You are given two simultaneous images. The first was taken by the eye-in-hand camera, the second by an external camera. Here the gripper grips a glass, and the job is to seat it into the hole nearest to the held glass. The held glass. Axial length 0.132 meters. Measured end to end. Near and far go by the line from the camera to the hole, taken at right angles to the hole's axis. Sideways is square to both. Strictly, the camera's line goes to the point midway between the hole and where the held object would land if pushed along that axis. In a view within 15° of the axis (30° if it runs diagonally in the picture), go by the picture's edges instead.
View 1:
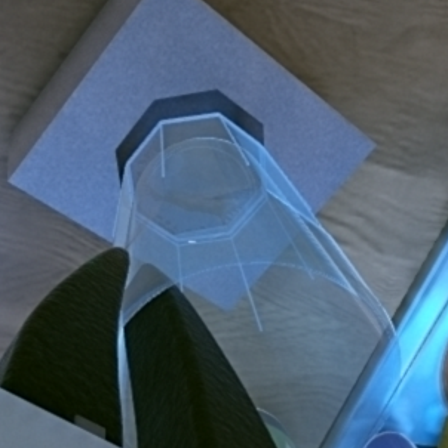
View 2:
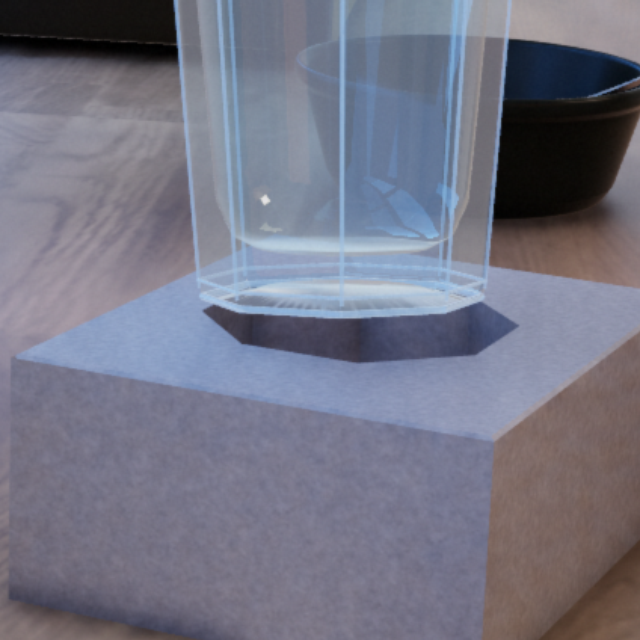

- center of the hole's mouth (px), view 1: (192, 165)
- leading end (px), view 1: (196, 178)
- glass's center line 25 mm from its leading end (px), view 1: (203, 204)
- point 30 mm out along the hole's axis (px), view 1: (210, 194)
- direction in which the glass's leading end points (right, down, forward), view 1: [-0.05, -0.43, 0.90]
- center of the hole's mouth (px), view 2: (360, 318)
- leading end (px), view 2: (342, 301)
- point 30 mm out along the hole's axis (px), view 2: (366, 183)
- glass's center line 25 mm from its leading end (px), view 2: (342, 186)
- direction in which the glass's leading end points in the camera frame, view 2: [-0.01, 0.99, 0.14]
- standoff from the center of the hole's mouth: 4.1 mm
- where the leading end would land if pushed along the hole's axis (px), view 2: (341, 319)
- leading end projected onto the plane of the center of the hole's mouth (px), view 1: (194, 175)
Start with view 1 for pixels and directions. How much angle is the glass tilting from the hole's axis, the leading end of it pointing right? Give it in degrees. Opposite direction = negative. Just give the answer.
7
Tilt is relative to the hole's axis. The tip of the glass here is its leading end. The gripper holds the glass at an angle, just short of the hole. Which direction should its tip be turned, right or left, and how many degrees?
Left, 7 degrees
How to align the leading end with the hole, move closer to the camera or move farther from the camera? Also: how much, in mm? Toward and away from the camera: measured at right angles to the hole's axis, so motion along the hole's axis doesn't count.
4.4 mm closer
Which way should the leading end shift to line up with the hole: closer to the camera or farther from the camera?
closer
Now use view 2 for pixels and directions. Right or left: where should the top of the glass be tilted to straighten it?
right
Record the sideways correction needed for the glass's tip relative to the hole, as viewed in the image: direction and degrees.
Left, 2°
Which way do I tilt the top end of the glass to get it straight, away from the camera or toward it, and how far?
Toward the camera, 7 degrees
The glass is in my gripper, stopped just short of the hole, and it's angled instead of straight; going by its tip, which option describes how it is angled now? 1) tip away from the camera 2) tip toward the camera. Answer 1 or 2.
2
